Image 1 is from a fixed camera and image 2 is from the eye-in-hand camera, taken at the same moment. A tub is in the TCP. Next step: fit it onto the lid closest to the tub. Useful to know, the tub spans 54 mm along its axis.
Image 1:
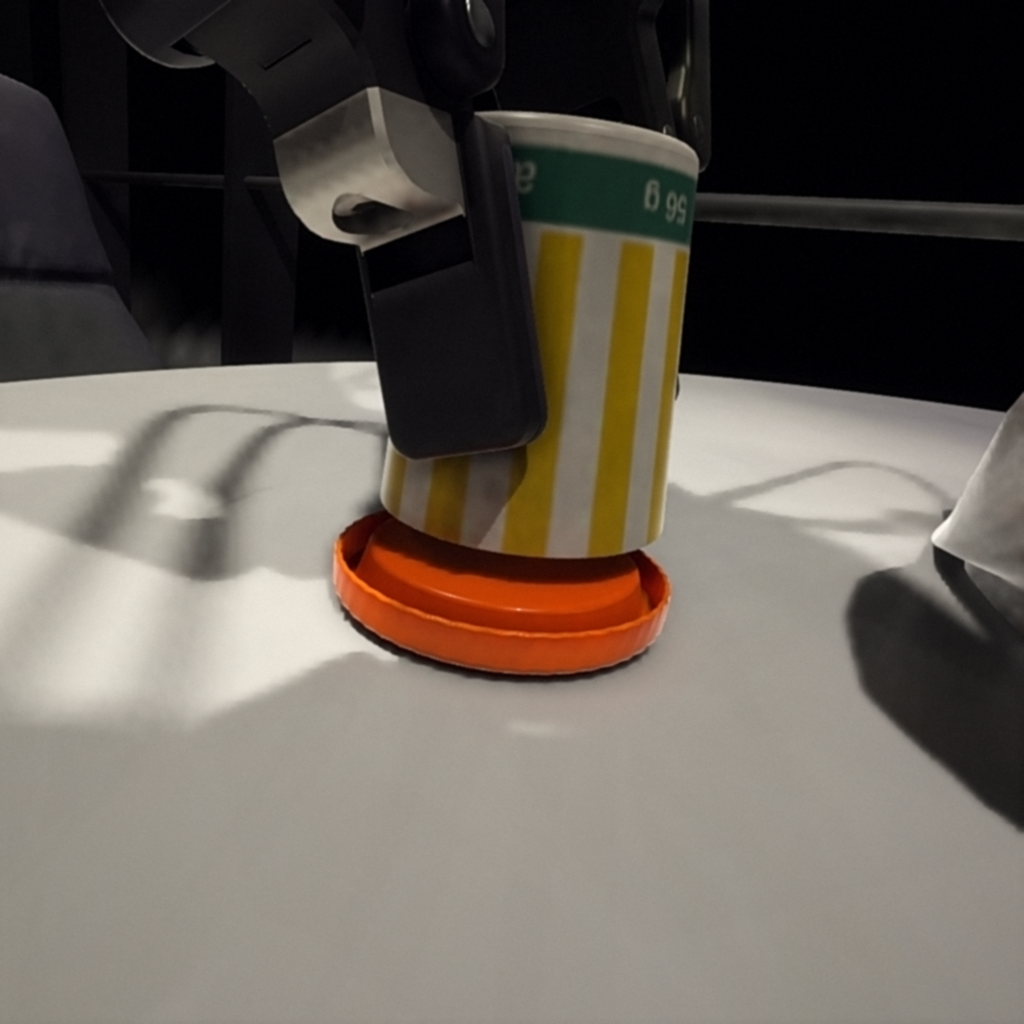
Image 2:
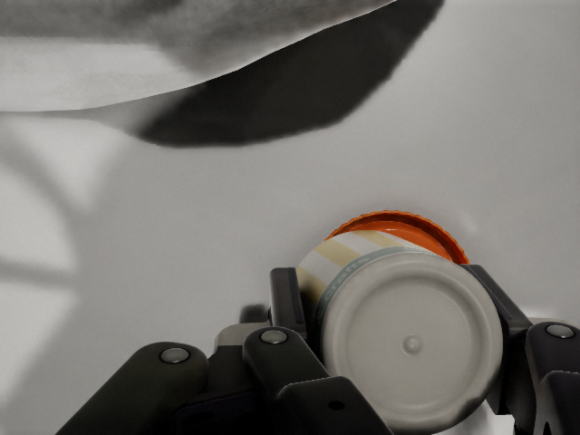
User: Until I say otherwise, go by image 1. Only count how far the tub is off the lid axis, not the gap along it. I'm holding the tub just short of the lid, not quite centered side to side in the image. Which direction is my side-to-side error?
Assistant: Rightward.
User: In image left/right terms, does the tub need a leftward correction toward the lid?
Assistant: Yes
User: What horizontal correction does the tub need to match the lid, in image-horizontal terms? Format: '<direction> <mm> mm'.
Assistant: left 1.6 mm
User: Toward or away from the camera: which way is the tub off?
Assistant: Away from the camera
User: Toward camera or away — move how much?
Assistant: 8.9 mm toward the camera.
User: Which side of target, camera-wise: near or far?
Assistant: Far.
